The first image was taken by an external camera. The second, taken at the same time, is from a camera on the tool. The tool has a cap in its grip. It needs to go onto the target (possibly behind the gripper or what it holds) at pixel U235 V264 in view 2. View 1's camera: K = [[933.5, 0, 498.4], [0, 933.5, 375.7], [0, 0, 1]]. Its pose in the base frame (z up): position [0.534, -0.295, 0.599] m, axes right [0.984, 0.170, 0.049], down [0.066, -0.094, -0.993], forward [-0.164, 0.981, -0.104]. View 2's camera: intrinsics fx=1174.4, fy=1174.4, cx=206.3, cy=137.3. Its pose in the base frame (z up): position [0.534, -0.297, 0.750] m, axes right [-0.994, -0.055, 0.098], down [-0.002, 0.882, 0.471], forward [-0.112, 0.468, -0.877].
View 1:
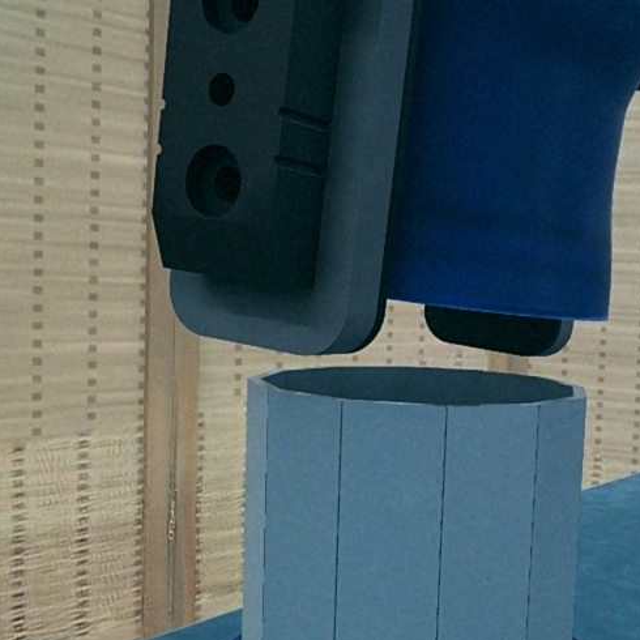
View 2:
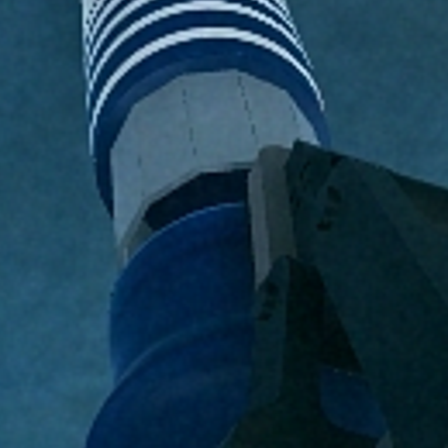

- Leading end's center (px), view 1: (421, 293)
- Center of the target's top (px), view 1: (421, 382)
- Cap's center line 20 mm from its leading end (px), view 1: (441, 131)
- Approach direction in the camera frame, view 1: [-0.05, 0.99, 0.10]
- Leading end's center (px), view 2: (251, 325)
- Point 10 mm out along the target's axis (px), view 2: (242, 299)
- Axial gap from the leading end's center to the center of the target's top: 11 mm
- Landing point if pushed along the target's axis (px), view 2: (243, 287)
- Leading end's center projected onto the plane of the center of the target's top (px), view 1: (418, 377)
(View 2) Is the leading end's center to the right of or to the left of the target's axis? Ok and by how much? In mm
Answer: Right, 1 mm
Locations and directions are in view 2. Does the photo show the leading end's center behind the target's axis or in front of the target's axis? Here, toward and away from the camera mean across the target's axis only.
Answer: Behind
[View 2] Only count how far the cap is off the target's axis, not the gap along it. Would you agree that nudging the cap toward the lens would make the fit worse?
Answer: No
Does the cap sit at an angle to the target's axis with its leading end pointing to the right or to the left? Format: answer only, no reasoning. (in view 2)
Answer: Right
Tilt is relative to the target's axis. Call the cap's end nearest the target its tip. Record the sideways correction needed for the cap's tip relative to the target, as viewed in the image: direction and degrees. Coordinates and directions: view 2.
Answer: Left, 5°
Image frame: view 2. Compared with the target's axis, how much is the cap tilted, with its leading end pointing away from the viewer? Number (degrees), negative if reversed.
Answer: 1
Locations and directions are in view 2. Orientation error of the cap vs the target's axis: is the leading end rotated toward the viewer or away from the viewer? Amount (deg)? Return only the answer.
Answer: Away, 1 degree
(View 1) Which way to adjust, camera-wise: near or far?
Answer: Near.
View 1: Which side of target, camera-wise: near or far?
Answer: Far.
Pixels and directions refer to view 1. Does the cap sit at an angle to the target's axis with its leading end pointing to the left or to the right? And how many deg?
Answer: Left, 5 degrees
